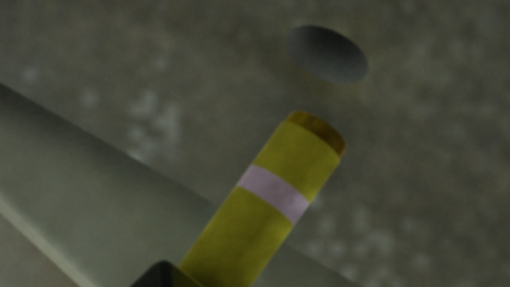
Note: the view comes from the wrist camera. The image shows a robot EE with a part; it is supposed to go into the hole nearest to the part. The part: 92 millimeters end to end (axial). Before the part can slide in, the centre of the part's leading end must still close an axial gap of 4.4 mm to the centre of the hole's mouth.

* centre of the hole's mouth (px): (325, 55)

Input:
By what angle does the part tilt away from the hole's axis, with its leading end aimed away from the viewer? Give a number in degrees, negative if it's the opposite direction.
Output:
-11

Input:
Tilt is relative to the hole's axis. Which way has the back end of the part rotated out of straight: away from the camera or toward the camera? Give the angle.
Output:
Away from the camera, 11°

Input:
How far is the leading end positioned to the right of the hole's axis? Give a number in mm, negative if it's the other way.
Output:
+3.3

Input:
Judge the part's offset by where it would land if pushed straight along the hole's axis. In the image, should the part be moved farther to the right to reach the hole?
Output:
No
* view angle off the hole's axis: 57°

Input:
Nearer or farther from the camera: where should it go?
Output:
nearer

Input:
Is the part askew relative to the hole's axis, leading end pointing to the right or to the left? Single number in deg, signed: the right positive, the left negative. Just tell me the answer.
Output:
+7

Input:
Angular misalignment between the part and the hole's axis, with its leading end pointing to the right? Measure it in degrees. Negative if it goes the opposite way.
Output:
+7
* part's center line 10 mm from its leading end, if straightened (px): (281, 199)
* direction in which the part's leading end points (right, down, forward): [0.59, -0.81, 0.05]
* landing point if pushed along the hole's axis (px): (336, 98)
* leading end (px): (320, 128)
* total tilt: 13°
